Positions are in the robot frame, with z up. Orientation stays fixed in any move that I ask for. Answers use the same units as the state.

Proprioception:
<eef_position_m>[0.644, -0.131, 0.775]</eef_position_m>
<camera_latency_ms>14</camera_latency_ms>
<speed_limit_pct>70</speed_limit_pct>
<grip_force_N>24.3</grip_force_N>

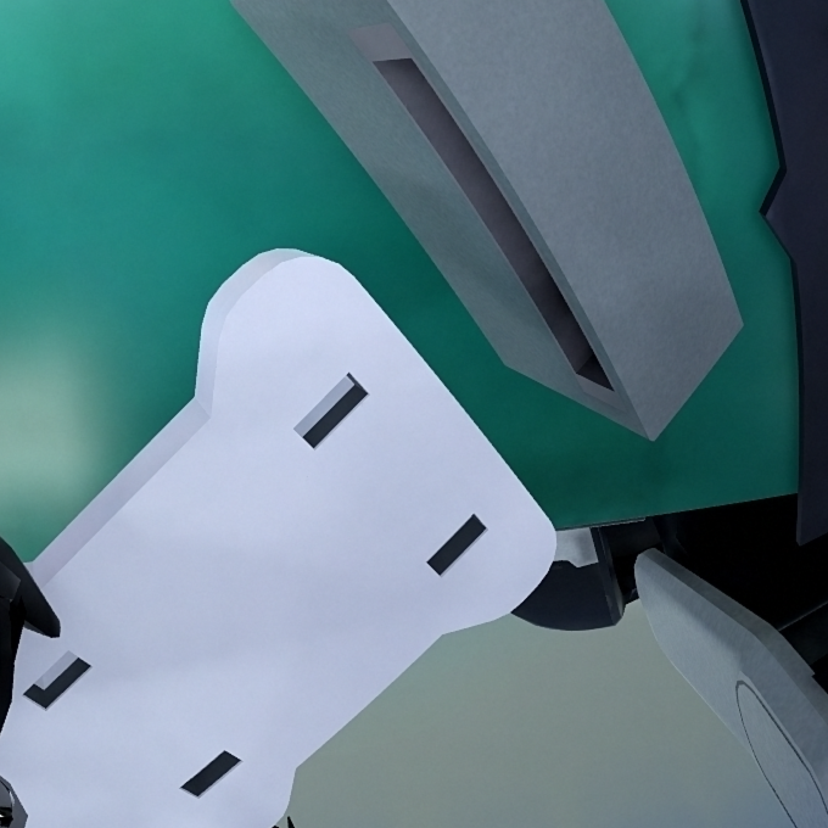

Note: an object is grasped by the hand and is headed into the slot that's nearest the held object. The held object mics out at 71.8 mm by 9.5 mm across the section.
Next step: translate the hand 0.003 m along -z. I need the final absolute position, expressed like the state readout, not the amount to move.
[0.644, -0.131, 0.772]
